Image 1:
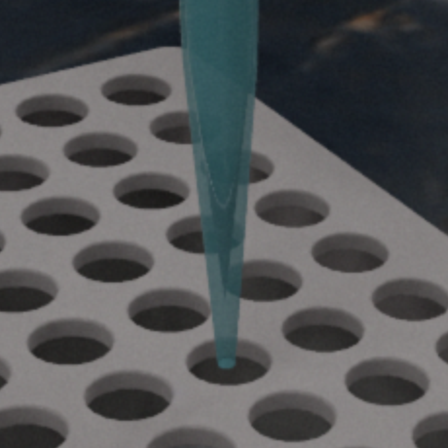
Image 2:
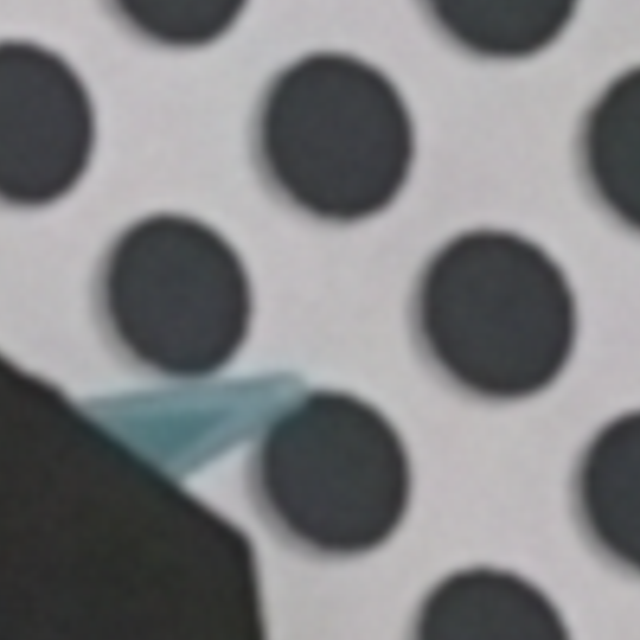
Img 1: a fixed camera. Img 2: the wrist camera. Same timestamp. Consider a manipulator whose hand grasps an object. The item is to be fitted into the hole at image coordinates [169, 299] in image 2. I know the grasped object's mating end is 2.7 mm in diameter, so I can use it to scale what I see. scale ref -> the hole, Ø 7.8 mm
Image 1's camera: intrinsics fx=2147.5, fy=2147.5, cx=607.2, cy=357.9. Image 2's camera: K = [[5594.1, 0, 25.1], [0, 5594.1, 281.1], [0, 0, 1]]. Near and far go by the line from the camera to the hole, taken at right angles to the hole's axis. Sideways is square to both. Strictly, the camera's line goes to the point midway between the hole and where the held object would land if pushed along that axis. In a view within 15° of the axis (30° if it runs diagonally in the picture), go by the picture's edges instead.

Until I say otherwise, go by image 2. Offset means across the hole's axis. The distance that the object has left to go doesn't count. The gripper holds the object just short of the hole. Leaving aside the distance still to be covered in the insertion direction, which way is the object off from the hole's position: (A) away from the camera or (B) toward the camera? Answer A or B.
B
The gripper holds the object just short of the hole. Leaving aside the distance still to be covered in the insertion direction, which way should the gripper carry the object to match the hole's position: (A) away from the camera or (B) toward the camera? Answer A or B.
A
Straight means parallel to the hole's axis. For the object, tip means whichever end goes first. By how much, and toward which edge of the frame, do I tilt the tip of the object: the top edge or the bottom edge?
2° toward the top edge
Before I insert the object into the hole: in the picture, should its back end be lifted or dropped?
Dropped
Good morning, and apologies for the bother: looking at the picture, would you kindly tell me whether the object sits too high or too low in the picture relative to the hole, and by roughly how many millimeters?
Too low, by 5.8 mm
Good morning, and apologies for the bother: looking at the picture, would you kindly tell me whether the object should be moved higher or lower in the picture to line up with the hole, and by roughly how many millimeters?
Higher, by 5.8 mm
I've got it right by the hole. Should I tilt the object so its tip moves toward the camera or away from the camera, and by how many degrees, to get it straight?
Tip toward the camera, 2°
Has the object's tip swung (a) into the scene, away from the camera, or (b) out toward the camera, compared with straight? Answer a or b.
a
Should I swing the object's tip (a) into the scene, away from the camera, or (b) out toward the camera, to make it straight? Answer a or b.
b
